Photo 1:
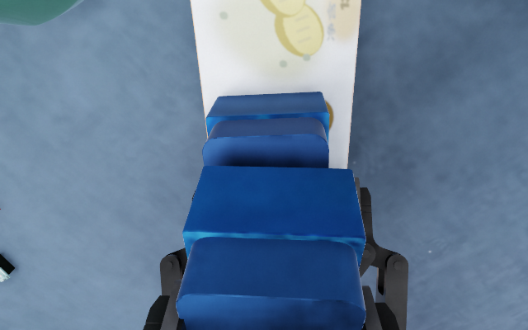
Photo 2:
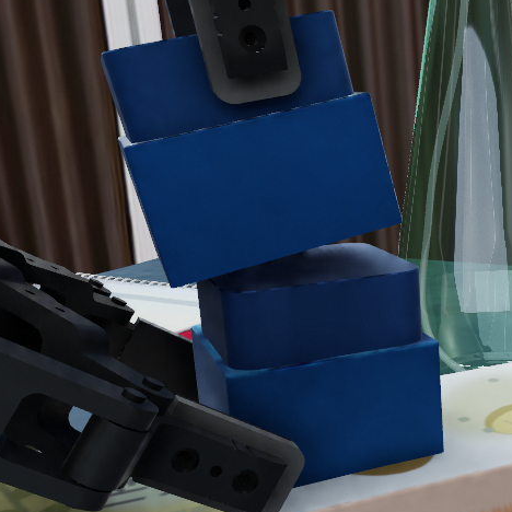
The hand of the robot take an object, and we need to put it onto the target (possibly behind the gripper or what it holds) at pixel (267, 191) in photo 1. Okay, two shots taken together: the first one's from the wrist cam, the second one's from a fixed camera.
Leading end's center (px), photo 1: [276, 220]
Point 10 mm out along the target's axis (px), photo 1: [266, 202]
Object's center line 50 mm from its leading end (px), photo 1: [271, 320]
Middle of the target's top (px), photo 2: [304, 263]
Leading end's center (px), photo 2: [272, 237]
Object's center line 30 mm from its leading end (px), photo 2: [243, 139]
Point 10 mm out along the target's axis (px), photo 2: [301, 232]
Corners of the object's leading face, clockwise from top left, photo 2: [156, 251], [347, 199], [404, 221], [171, 289]
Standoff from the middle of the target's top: 10.0 mm
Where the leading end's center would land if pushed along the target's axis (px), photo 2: [275, 269]
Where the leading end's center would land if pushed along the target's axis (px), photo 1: [276, 208]

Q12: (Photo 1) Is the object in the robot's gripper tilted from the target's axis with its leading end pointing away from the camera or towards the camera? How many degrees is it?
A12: Towards, 11°

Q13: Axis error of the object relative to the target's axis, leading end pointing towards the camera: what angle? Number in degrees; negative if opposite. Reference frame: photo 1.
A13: 11

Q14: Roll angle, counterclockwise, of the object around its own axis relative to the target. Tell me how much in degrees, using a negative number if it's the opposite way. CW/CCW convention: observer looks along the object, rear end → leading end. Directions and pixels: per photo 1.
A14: -3

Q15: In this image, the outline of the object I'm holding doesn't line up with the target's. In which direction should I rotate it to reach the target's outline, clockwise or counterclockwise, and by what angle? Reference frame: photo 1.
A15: Counterclockwise, 3°.

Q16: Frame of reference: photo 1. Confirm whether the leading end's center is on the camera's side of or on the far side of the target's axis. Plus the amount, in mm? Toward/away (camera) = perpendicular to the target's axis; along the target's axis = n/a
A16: Far side, 9.2 mm

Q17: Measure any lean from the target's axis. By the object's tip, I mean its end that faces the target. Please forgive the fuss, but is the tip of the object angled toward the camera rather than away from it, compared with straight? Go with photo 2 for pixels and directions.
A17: No

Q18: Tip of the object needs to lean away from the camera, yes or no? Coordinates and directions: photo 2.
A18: No

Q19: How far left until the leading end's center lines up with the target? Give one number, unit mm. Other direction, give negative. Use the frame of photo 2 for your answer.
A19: -8.5

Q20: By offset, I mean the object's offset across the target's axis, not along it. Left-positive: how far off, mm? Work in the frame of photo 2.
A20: 8.5 mm
